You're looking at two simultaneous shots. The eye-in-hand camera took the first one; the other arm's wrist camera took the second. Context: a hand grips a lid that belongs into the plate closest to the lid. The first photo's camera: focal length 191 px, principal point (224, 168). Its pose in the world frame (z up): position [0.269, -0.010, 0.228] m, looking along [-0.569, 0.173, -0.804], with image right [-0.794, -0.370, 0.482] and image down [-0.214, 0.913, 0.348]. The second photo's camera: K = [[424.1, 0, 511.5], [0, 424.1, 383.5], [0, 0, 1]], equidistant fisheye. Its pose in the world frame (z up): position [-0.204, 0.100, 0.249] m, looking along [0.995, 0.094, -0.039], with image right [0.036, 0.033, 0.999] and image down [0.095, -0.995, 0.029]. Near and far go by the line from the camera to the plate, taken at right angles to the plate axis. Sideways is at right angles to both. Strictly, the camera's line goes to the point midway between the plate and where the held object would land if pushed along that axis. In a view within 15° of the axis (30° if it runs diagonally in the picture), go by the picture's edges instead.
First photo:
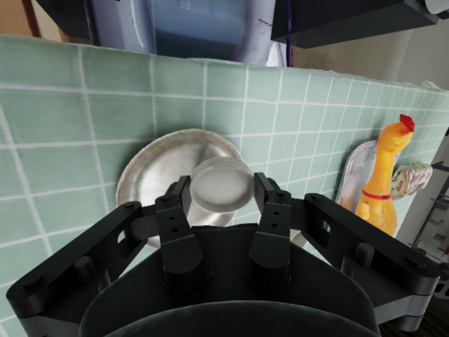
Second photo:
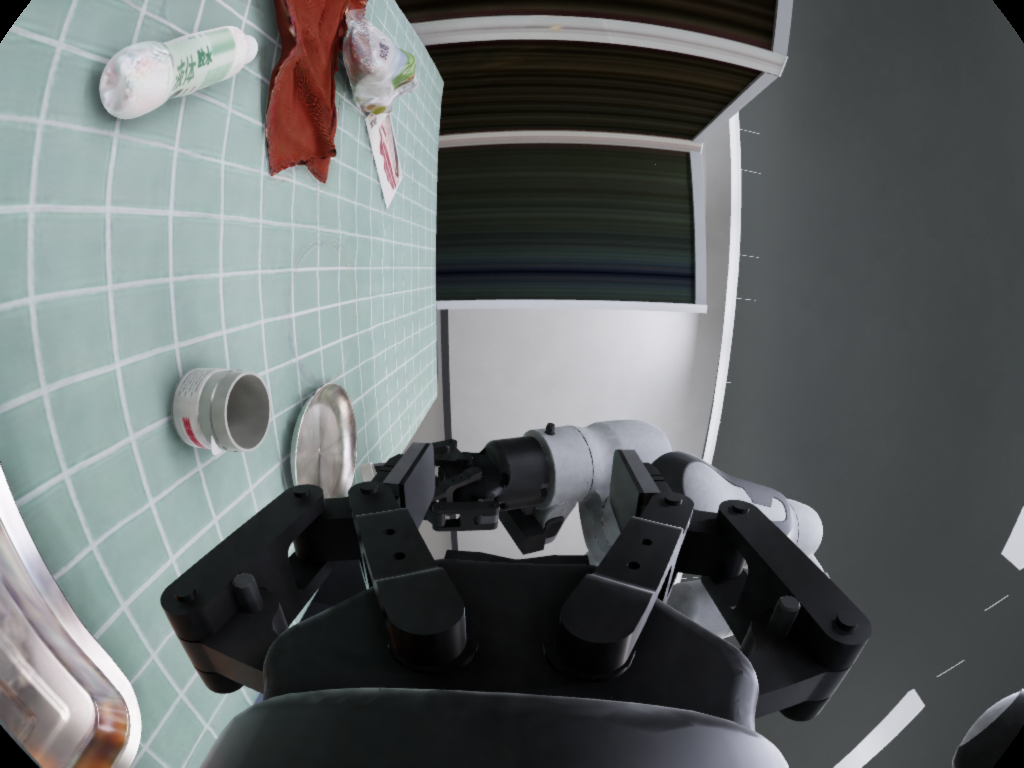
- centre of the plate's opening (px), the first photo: (191, 193)
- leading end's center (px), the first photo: (222, 182)
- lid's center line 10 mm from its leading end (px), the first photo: (222, 190)
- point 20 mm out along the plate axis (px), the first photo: (198, 203)
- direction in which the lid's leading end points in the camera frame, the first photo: [-0.05, -0.59, 0.81]
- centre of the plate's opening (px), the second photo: (330, 454)
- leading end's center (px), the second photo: (369, 491)
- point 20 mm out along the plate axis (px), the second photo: (348, 455)
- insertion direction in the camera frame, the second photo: [-1.00, -0.03, 0.04]
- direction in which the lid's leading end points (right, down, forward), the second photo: [-0.90, 0.33, -0.29]
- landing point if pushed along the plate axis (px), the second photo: (329, 487)
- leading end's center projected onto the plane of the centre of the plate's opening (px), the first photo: (202, 165)
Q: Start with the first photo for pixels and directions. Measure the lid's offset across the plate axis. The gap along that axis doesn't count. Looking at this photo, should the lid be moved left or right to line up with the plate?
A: It should be moved left.
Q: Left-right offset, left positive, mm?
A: -28 mm
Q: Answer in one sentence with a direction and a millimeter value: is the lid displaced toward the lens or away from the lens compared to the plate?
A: It is displaced 17 mm toward the lens.
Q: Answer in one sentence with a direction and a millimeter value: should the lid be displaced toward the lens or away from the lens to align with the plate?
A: It should be displaced 17 mm away from the lens.
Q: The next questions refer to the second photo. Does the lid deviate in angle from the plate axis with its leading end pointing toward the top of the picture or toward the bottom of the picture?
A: down
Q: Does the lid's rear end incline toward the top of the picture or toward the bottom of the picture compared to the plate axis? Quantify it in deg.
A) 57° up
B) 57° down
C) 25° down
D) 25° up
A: D
